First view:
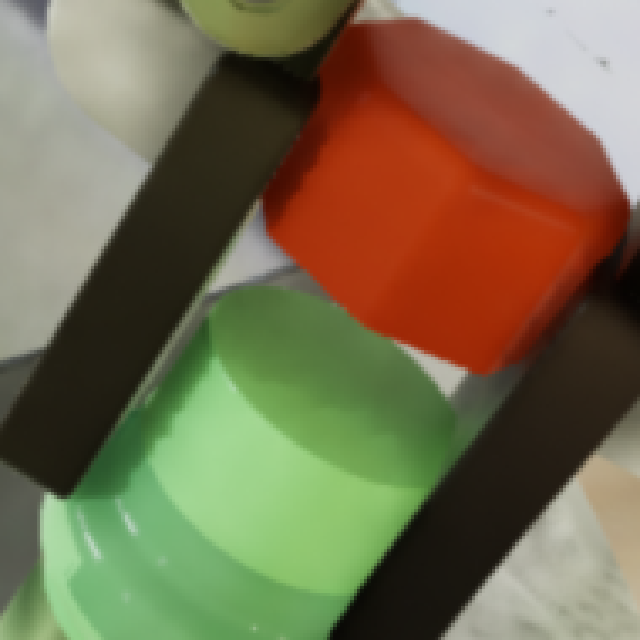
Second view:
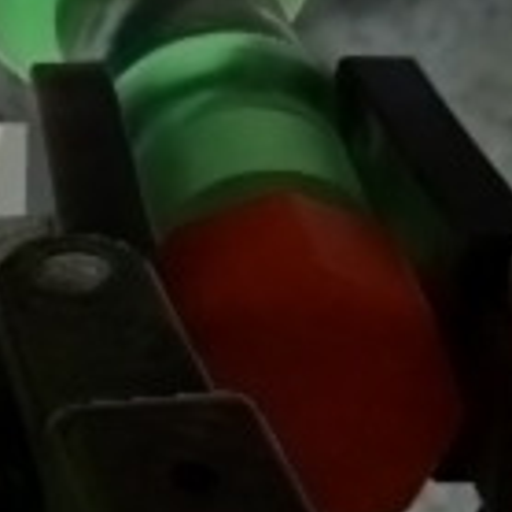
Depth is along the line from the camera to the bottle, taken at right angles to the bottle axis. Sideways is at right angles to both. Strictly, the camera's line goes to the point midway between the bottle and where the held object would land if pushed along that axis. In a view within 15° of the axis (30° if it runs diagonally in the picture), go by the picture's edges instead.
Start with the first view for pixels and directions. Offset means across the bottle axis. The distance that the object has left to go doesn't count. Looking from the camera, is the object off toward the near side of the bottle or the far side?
Far side
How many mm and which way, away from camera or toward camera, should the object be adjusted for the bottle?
1.8 mm toward the camera.
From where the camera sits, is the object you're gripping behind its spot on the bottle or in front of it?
Behind
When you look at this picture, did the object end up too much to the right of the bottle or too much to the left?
left
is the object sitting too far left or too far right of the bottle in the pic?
too far left
